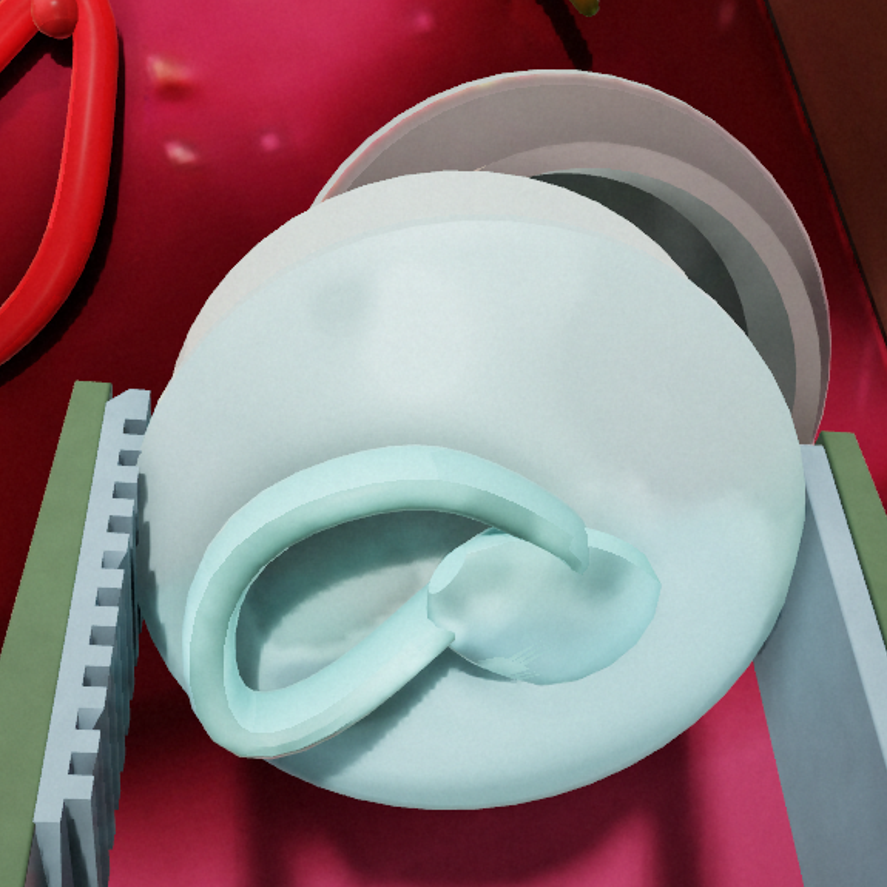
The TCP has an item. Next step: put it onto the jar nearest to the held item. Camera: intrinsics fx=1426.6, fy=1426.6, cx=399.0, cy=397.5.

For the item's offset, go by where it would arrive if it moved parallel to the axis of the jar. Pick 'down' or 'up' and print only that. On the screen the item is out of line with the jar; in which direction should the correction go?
up
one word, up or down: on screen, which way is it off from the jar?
down
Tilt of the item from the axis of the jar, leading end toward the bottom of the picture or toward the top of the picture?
up
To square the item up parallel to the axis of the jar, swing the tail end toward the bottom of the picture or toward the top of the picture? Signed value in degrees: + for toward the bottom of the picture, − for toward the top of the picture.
-18
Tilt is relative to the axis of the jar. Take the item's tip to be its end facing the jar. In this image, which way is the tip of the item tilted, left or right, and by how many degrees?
Left, 2 degrees
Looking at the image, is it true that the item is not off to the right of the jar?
Yes
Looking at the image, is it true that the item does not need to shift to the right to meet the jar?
No
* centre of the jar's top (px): (586, 381)
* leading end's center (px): (450, 443)
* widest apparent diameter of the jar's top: 477 px
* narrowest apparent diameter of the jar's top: 460 px
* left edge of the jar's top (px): (348, 382)
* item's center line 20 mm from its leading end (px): (467, 534)
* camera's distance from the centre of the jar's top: 17.3 cm
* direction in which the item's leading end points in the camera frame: [-0.05, -0.42, 0.90]
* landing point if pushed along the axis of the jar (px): (444, 428)
